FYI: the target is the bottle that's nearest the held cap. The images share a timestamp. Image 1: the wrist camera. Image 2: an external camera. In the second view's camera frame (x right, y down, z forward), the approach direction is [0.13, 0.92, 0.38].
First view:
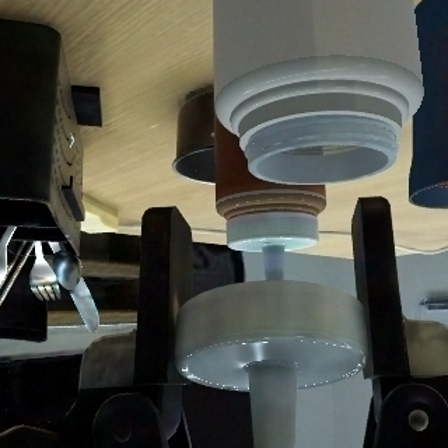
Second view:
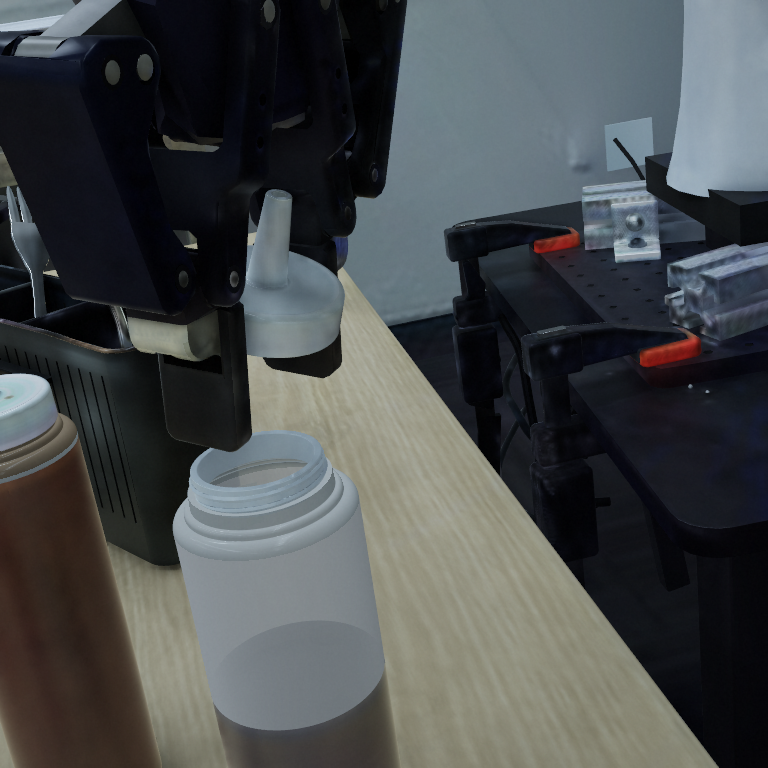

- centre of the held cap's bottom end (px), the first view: (271, 318)
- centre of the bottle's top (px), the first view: (321, 166)
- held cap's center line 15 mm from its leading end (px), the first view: (273, 390)
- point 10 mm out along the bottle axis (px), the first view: (324, 209)
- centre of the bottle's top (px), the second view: (255, 458)
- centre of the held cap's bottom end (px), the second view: (261, 317)
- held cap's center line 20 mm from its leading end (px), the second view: (272, 245)
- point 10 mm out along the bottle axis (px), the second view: (248, 423)
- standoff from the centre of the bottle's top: 33.5 mm
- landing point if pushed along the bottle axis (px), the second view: (283, 436)
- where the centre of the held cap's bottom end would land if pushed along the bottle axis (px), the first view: (265, 169)

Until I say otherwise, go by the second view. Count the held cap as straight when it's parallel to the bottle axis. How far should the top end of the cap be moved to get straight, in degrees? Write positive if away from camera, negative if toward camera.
+12°

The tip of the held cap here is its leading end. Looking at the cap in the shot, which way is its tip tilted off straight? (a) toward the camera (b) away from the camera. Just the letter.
b

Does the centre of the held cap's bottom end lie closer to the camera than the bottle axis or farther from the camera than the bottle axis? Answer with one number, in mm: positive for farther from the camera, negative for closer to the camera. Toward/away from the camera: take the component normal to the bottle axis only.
+10.3

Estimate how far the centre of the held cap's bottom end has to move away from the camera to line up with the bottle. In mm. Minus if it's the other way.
-10.3

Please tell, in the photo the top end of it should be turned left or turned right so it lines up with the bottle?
left

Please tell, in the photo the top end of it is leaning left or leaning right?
right

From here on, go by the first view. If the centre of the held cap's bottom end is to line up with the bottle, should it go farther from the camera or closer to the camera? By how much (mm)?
0.6 mm farther

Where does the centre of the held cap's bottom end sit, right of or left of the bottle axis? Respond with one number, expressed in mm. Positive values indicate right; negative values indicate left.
-13.0

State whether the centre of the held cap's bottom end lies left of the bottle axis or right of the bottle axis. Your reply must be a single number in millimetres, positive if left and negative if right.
+13.0
